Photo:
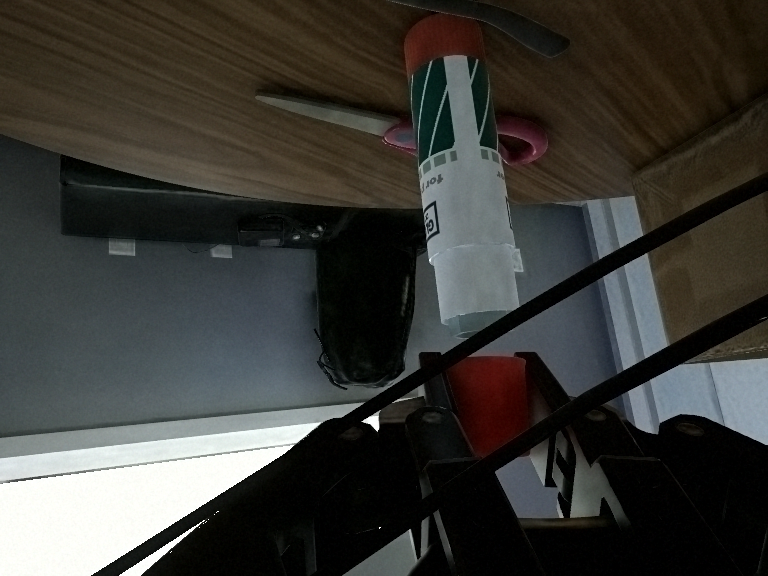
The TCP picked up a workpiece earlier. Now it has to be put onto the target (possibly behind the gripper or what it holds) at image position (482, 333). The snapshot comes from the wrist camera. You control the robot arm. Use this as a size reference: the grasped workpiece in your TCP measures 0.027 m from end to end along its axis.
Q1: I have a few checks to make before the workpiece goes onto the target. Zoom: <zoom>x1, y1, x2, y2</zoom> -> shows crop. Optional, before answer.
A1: <zoom>400, 290, 580, 470</zoom>
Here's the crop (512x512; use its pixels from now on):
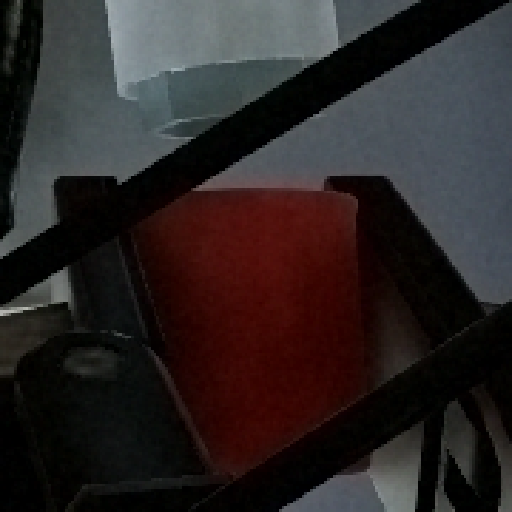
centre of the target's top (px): (234, 124)
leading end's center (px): (227, 205)
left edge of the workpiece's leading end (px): (99, 210)
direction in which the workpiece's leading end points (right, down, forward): [-0.01, -0.97, 0.26]
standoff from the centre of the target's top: 8.2 mm
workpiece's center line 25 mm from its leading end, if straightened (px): (260, 455)
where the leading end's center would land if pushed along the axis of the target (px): (216, 126)
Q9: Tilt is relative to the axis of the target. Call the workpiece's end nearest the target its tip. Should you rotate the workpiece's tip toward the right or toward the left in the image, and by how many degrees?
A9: Toward the left, 4°
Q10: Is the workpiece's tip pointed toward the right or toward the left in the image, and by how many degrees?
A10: Toward the right, 4°
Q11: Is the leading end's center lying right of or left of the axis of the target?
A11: left
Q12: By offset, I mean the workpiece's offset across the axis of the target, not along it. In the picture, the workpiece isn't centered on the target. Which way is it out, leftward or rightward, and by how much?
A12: Leftward, 1.8 mm
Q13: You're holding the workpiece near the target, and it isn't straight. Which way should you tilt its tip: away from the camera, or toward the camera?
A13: toward
